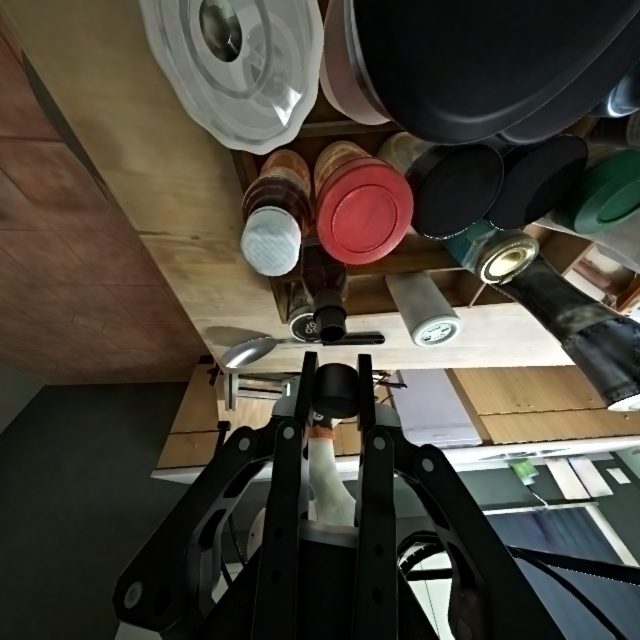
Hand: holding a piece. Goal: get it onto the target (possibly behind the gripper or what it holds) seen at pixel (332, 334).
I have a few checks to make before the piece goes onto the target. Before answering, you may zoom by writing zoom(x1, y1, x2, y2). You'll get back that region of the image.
zoom(260, 280, 410, 430)
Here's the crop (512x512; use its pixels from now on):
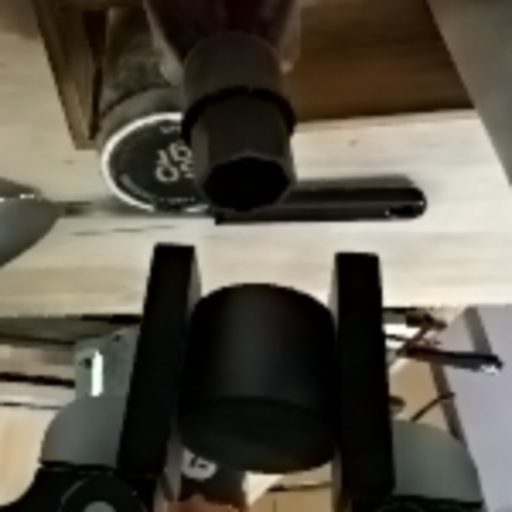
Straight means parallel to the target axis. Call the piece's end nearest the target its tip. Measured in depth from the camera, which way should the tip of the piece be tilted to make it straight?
Toward the camera
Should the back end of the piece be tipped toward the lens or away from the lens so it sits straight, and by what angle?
Away from the lens, 5°
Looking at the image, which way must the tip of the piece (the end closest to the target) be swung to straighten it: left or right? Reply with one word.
left
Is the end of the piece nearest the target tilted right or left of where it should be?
right
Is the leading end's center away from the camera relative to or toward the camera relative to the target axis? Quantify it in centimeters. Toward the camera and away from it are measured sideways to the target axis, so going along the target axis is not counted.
0.0 cm
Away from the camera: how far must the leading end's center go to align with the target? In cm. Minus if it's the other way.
0.0
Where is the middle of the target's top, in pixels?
(246, 184)
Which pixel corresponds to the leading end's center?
(263, 326)
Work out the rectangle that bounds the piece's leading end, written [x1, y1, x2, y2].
[189, 282, 337, 364]
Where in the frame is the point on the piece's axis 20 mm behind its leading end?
(256, 439)
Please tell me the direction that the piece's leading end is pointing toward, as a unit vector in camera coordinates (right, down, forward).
[0.11, -0.68, 0.72]
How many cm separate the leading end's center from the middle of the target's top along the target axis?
3.2 cm
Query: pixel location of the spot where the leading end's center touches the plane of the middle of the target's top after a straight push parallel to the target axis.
(245, 183)
